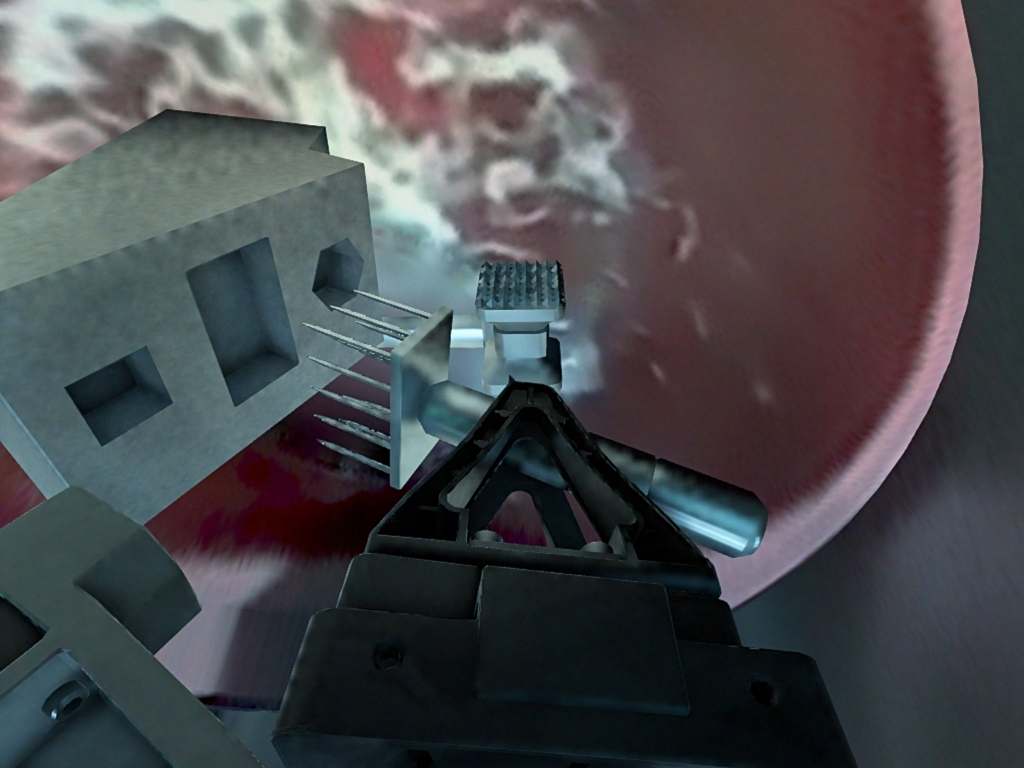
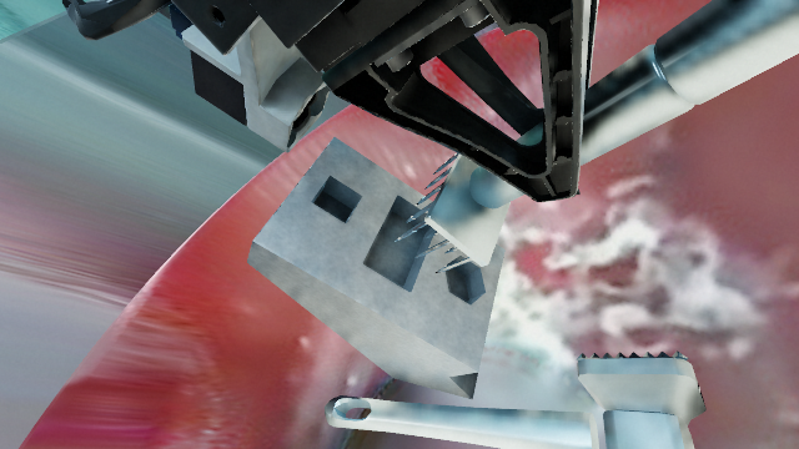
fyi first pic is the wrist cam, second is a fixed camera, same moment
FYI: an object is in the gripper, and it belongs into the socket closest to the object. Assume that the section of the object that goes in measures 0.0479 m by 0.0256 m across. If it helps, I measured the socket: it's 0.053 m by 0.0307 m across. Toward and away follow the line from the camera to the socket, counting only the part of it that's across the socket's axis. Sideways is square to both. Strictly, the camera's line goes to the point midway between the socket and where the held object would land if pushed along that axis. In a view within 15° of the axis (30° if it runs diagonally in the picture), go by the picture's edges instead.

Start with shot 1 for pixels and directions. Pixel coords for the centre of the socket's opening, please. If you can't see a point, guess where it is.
[251, 324]
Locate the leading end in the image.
[334, 367]
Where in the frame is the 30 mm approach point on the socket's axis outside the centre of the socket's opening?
[318, 352]
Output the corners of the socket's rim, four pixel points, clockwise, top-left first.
[184, 271], [268, 235], [299, 363], [234, 408]
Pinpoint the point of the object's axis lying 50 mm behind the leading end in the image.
[472, 420]
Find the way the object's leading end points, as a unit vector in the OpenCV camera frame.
[-0.92, -0.33, 0.21]
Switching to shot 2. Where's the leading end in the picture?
[434, 220]
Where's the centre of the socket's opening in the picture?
[403, 240]
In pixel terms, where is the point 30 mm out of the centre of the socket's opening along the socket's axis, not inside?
[430, 217]
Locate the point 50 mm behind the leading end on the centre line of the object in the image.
[510, 174]
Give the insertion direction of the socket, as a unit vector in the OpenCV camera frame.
[-0.44, 0.43, 0.79]
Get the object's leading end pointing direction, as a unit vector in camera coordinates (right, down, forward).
[-0.48, 0.33, 0.81]
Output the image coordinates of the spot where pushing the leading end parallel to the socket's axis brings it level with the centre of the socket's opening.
[402, 248]
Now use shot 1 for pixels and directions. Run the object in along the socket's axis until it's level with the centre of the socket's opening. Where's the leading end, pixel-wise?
[256, 335]
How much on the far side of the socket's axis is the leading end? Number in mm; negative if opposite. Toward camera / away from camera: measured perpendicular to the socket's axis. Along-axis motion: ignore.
4.2
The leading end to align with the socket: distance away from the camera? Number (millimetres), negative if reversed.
-4.2
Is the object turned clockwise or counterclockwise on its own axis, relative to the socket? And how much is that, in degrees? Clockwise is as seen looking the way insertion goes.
Clockwise, 3°
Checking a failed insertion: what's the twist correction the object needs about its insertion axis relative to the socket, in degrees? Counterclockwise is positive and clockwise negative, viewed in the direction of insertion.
3°
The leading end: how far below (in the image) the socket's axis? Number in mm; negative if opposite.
2.6
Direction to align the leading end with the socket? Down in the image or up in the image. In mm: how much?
Up, 2.6 mm
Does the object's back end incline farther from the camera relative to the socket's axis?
Yes
